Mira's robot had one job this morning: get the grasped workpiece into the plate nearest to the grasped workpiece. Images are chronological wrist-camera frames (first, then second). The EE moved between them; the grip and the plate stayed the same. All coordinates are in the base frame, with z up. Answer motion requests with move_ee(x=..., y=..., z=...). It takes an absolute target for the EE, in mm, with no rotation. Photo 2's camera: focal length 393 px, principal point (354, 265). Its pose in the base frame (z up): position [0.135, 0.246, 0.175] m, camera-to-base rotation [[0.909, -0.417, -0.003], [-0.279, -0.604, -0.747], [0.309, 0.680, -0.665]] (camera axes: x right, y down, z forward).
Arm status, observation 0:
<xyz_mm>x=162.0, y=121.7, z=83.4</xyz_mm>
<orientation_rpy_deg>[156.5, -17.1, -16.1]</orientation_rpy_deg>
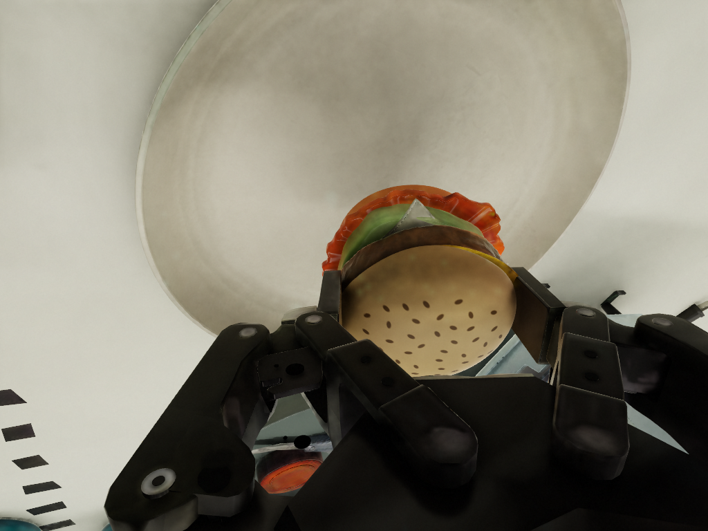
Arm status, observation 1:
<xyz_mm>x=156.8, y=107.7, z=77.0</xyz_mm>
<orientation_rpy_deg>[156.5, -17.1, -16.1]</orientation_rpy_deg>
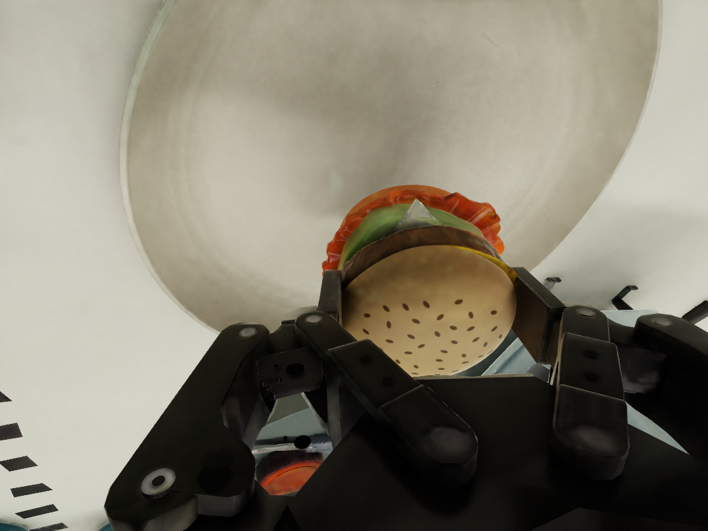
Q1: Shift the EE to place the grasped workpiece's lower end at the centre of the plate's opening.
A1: move_ee(x=168.6, y=117.8, z=64.2)
